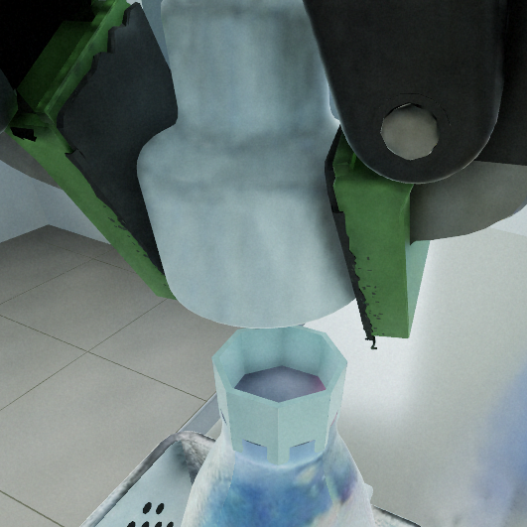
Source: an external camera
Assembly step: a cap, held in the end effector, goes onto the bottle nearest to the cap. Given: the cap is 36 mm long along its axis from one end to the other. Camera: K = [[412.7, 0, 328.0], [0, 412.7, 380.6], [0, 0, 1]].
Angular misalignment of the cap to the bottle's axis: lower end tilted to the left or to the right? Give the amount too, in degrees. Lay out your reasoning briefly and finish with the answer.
Lower end at (272, 272)
30 mm back along its center line: (250, 57)
If it were straight, that would be at (269, 57)
The difference has a component of 19.1 px to the left
At about 8.08 px/mm, that's 19.1 / 8.08 = 2.4 mm
Its tail end leans asin(2.4 / 30) = 5° that way, so its lower end points to the right
Answer: Right, 5 degrees

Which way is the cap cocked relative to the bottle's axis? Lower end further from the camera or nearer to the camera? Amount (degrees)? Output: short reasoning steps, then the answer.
If it were straight, the cap would be seen about 62° from end-on
It's seen about 60° from end-on
Its tail end leans 62 - 60 = 2° nearer to the camera, so its lower end points further from the camera
Answer: Further, 2 degrees

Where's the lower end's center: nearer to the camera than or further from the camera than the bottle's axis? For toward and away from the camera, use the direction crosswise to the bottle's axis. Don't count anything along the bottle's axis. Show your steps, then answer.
Lower end at (272, 272), bottle at (280, 359)
Gap along the axis ≈ 22.4 mm
Pushed straight on, it lands at (273, 367)
Its miss has a component of 8.5 px nearer to the camera
Scale that way ≈ 3.02 px/mm
Offset = 8.5 / 3.02 = 2.8 mm
Answer: Nearer

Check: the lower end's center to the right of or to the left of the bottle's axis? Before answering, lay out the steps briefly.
Lower end at (272, 272), bottle at (280, 359)
Gap along the axis ≈ 22.4 mm
Pushed straight on, it lands at (273, 367)
Its miss has a component of 7.2 px to the left
Scale that way ≈ 4.67 px/mm
Offset = 7.2 / 4.67 = 1.5 mm
Answer: Left

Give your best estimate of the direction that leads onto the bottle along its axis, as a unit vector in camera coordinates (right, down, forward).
[-0.08, 0.73, 0.68]

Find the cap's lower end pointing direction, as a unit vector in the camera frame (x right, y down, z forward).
[-0.01, 0.71, 0.71]
